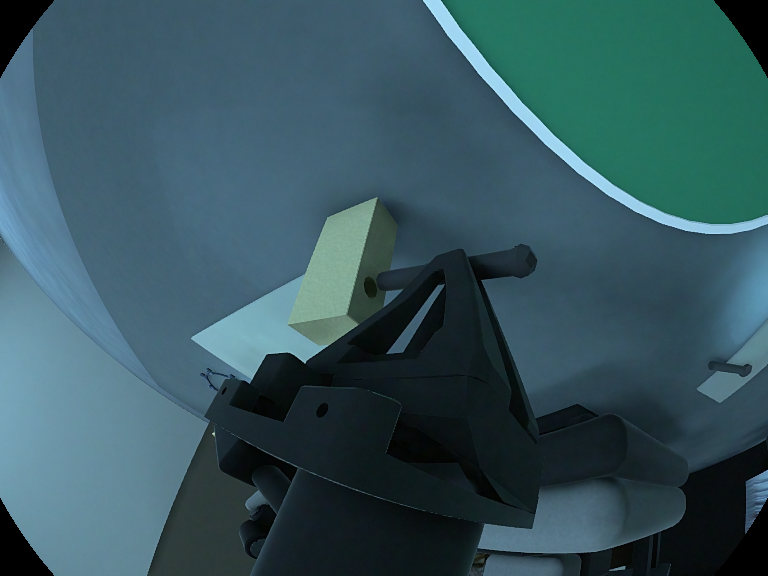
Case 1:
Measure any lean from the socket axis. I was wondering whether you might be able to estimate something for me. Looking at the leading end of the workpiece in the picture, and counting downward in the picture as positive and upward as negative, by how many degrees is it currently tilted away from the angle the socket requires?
-3.0°
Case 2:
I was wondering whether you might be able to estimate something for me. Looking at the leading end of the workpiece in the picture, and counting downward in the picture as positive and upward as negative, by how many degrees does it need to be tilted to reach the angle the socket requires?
+3.0°
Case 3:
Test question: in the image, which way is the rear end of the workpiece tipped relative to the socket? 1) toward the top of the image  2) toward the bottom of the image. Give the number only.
2
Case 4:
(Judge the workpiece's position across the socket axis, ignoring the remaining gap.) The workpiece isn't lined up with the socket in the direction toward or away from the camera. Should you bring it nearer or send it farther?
Nearer
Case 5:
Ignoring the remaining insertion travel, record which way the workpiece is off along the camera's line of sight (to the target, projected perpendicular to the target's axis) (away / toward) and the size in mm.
Away, 2.0 mm
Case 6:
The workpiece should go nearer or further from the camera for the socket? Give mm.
Nearer, 2.0 mm.
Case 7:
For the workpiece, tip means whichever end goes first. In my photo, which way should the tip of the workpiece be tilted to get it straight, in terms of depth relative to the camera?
Toward the camera
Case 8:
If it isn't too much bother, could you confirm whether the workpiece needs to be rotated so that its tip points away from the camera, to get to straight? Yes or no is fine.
No
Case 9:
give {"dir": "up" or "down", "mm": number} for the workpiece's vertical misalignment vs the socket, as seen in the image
{"dir": "up", "mm": 1.6}
